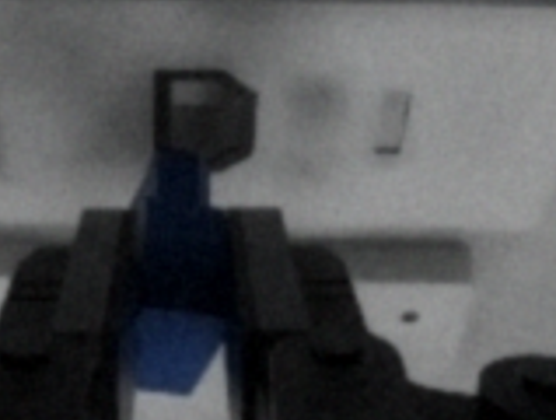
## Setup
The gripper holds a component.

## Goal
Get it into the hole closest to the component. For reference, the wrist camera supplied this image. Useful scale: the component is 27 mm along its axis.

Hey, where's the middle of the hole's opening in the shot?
[204, 124]
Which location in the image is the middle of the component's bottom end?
[169, 183]
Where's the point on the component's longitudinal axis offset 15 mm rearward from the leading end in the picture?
[168, 275]
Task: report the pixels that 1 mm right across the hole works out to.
6.9
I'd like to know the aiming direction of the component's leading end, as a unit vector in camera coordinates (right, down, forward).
[-0.02, -0.72, 0.70]
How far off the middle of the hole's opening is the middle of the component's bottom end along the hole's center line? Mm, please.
8.0 mm
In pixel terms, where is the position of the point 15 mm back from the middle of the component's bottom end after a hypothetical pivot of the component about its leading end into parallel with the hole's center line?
[166, 273]
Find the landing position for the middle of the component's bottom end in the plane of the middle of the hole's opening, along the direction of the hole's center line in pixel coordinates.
[171, 140]
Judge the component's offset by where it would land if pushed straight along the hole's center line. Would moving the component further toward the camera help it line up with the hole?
Yes
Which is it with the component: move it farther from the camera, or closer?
Move it closer to the camera, 3.8 mm.
